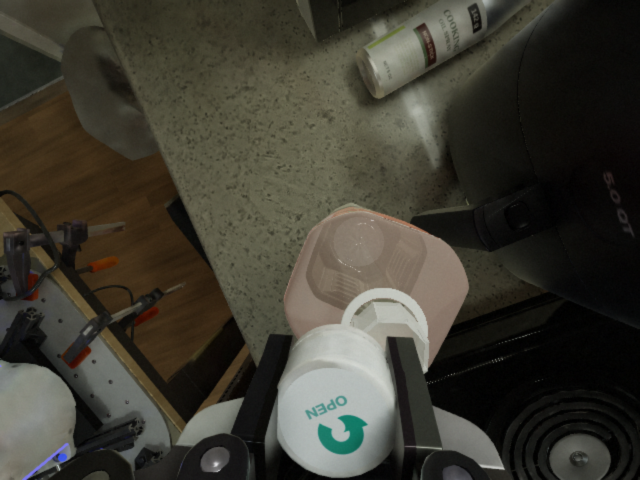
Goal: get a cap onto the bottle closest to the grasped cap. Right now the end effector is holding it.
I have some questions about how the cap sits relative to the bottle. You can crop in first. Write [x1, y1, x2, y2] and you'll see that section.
[180, 150, 510, 480]
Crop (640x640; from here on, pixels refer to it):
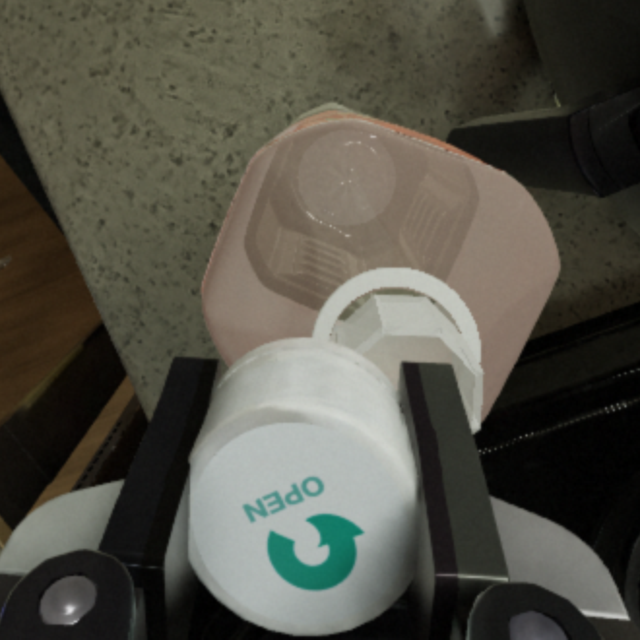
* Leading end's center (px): (306, 435)
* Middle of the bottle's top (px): (409, 396)
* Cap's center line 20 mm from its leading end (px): (303, 515)
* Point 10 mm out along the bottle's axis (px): (417, 426)
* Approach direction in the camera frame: [0.08, -0.12, 0.99]
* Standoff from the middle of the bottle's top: 9.5 mm

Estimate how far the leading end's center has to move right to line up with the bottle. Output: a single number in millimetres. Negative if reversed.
16.7

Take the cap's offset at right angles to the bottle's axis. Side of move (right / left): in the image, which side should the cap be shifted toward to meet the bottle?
Right

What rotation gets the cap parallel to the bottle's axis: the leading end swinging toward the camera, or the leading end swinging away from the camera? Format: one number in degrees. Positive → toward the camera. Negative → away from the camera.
1

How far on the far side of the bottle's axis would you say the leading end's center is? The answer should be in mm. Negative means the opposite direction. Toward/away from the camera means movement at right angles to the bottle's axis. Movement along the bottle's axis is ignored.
0.6
